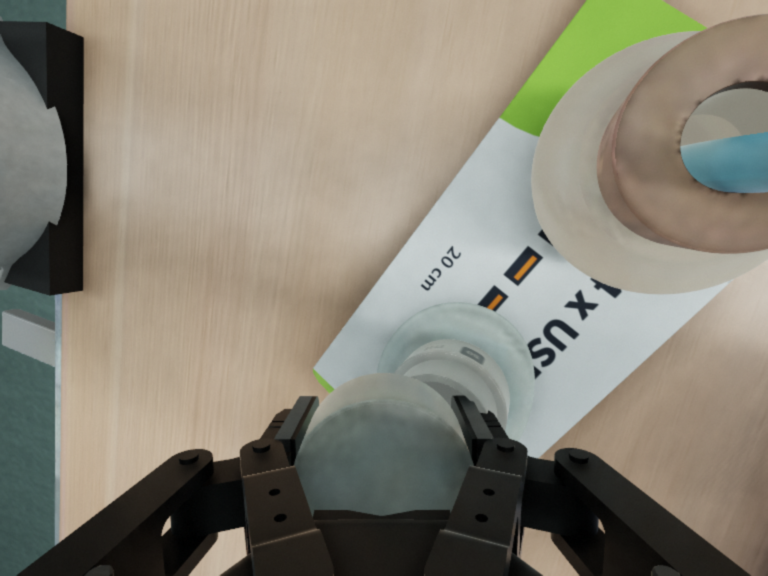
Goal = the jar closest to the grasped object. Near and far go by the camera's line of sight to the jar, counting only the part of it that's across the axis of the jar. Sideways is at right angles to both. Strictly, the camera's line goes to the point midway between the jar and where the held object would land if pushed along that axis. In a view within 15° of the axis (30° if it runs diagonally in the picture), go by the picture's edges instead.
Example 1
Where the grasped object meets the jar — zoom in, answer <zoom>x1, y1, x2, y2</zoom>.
<zoom>240, 256, 560, 576</zoom>
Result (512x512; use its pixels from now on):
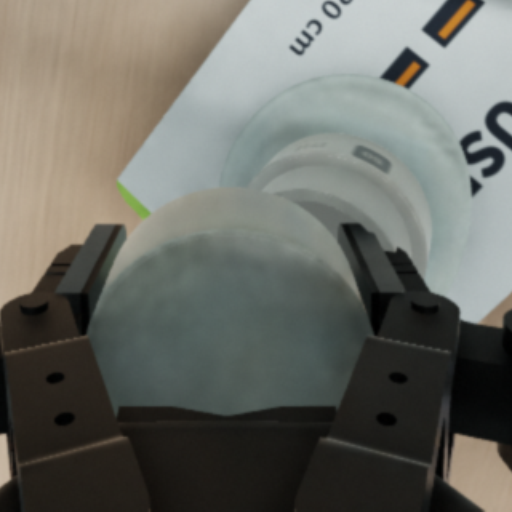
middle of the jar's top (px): x=309, y=278
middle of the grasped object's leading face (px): x=231, y=307
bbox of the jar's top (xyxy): [222, 189, 404, 364]
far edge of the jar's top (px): x=268, y=347
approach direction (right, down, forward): [0.33, -0.14, 0.93]
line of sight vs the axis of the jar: 29.4°
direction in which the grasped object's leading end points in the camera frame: [0.01, -0.14, 0.99]
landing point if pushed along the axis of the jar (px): x=262, y=261

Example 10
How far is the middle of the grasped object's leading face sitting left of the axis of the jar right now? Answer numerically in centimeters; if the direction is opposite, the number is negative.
+1.15

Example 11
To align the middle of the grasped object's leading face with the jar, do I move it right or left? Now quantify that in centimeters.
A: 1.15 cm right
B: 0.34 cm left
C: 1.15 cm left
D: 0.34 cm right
A

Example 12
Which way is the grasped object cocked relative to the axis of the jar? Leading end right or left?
left

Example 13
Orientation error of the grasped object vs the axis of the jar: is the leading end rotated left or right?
left

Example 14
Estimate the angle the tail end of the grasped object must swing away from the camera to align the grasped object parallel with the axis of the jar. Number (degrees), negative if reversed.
+9.6

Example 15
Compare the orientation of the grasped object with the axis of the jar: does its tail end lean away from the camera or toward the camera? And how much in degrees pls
toward, 9.6°
